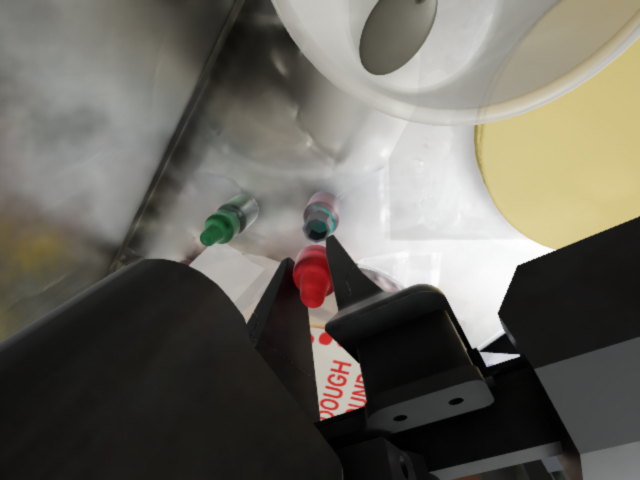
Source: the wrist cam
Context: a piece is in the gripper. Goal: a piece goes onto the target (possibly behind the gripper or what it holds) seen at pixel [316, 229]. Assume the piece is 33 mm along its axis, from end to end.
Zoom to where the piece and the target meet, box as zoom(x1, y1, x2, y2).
zoom(240, 180, 390, 330)
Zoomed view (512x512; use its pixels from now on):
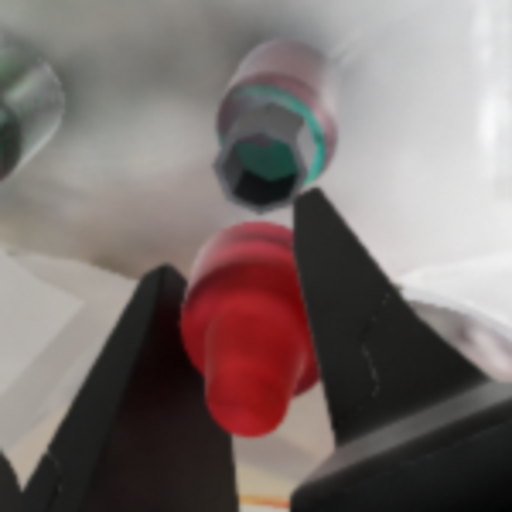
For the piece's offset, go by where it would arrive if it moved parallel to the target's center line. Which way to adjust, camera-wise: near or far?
Near.
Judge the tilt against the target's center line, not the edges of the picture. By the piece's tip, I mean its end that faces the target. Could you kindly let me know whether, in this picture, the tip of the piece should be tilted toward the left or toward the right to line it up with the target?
The tip should be tilted toward the right.
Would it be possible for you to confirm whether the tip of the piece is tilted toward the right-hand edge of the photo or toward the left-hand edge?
It is tilted toward the left-hand edge.
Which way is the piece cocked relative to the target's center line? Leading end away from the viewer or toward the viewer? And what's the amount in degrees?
2.3 deg away
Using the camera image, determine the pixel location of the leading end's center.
(265, 285)
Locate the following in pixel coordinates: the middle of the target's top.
(260, 170)
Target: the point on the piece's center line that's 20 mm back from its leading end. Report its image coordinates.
(249, 353)
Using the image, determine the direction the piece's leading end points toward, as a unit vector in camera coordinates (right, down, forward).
[0.10, -0.36, 0.93]
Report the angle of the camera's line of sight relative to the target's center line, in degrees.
22.6
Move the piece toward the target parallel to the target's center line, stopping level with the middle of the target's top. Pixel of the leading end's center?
(296, 196)
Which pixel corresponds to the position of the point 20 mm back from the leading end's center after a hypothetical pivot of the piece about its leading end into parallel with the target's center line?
(241, 356)
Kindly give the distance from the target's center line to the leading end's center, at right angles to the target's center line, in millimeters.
7.8
